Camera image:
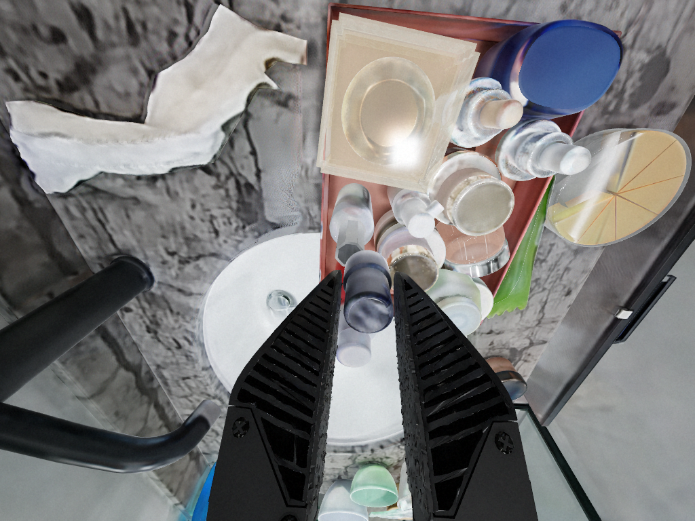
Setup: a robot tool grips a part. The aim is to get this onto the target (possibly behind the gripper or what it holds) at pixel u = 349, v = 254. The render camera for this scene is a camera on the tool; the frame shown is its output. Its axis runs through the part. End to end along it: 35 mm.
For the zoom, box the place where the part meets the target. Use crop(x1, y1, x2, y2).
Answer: crop(300, 220, 440, 360)
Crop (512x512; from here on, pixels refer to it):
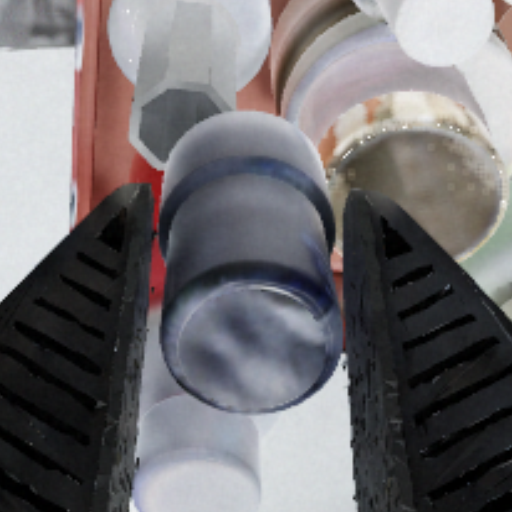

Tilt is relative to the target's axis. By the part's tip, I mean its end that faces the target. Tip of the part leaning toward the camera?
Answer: No

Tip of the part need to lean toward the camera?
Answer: Yes

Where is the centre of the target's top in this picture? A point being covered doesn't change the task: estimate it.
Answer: (181, 127)

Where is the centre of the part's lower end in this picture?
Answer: (243, 184)

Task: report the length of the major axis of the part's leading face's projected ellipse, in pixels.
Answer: 161 px

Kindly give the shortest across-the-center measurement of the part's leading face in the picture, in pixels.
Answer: 141 px

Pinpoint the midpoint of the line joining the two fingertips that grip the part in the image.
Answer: (249, 199)

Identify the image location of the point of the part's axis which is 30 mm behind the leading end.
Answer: (250, 318)

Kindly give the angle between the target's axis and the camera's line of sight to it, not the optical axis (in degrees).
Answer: 29.0°

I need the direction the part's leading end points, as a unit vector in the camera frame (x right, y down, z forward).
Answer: [0.05, -0.42, 0.91]

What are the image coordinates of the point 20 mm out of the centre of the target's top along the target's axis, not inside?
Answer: (175, 203)

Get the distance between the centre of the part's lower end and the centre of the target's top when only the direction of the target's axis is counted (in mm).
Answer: 15 mm

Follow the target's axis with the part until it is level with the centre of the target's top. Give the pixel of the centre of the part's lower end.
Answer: (241, 128)
